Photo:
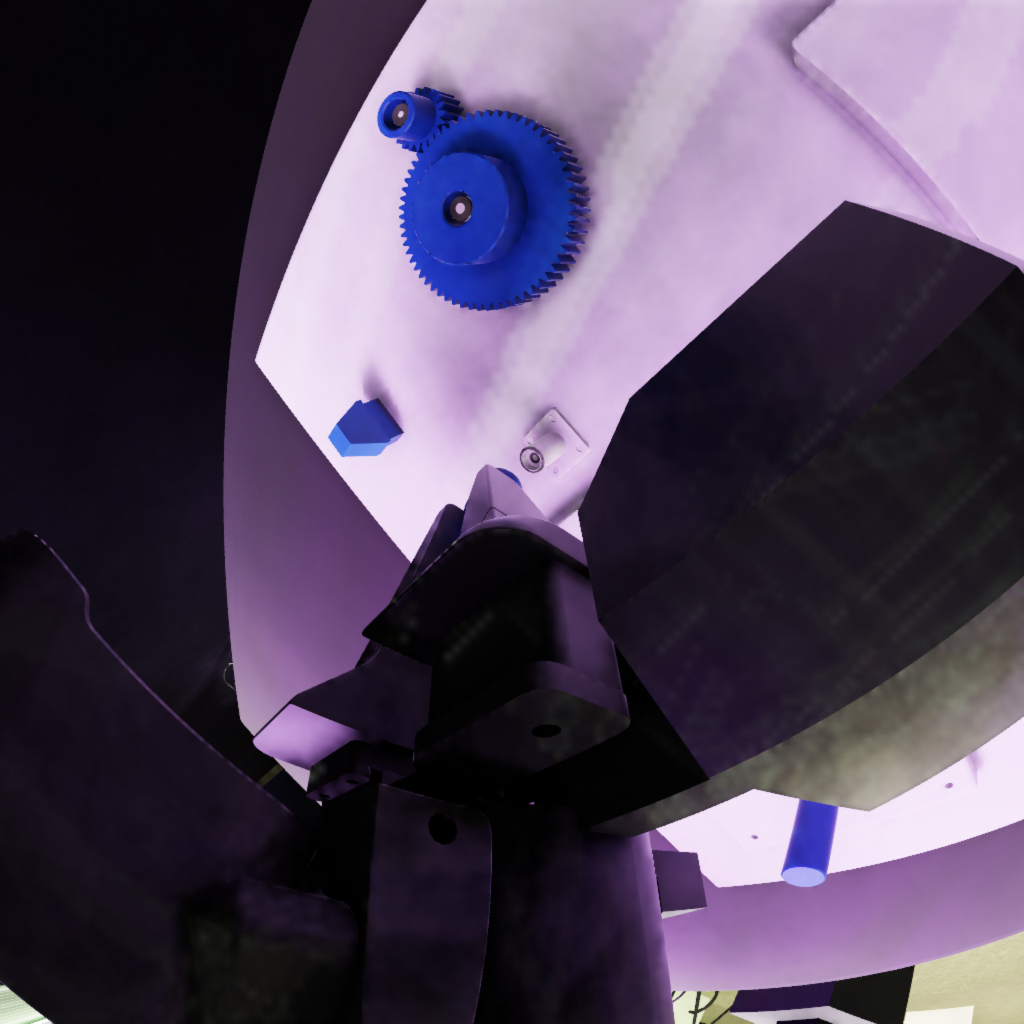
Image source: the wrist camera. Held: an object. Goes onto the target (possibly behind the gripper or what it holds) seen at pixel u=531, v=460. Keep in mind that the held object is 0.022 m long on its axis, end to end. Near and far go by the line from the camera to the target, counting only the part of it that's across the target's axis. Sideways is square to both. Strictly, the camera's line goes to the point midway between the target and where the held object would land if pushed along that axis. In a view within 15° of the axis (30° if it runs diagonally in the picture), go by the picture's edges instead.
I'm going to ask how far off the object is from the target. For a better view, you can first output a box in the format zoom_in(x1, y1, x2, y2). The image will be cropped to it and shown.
zoom_in(460, 420, 570, 530)
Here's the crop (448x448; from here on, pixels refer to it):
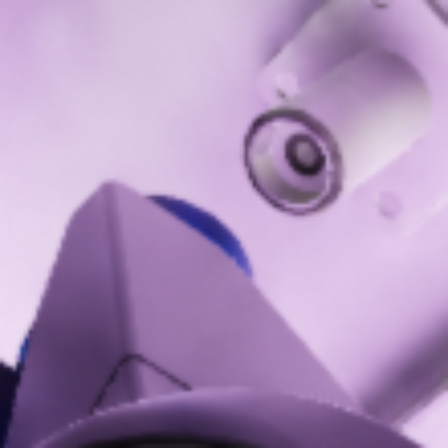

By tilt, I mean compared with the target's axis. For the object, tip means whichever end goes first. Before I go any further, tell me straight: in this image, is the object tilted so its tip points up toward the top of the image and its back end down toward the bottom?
Yes

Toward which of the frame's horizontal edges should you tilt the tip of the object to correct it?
Toward the bottom edge

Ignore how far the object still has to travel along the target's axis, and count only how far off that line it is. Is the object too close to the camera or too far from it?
Too far

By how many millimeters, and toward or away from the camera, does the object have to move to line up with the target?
8 mm toward the camera.

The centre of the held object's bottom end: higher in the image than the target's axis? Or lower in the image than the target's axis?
lower

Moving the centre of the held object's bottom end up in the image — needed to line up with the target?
yes

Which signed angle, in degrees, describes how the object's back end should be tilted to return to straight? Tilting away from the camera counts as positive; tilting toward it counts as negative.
+17°

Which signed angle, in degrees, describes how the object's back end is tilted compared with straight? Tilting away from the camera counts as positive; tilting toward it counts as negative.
-17°

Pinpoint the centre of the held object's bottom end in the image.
(156, 283)

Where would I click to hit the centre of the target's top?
(290, 164)

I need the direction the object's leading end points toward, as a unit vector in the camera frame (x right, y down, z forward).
[0.15, -0.48, 0.86]

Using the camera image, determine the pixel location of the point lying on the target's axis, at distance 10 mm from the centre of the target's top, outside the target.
(218, 213)

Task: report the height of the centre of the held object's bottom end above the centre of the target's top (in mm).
10 mm

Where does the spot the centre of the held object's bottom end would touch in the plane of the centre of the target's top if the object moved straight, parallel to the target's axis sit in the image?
(230, 230)
